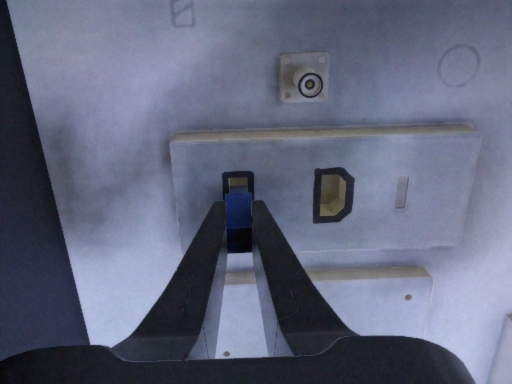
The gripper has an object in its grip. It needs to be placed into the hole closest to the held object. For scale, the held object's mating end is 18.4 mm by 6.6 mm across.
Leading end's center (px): (239, 206)
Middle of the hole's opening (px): (238, 200)
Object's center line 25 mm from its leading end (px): (240, 239)
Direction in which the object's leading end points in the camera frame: [-0.05, -0.42, 0.91]
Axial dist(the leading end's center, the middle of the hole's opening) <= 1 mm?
Yes
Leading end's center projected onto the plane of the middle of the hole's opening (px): (239, 206)
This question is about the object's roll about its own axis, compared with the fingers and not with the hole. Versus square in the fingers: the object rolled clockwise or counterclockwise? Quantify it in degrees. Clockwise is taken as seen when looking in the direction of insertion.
Counterclockwise, 1.7°
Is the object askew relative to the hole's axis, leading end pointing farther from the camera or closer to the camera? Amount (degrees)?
Closer, 0.2°
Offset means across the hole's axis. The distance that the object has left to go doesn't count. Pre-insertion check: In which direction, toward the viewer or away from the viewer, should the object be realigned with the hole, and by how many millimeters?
Toward the viewer, 2.8 mm
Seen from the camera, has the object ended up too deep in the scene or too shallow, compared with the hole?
Too deep
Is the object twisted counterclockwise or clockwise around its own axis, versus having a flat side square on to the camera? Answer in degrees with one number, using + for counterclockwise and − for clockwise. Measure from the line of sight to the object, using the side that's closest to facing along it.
1.8
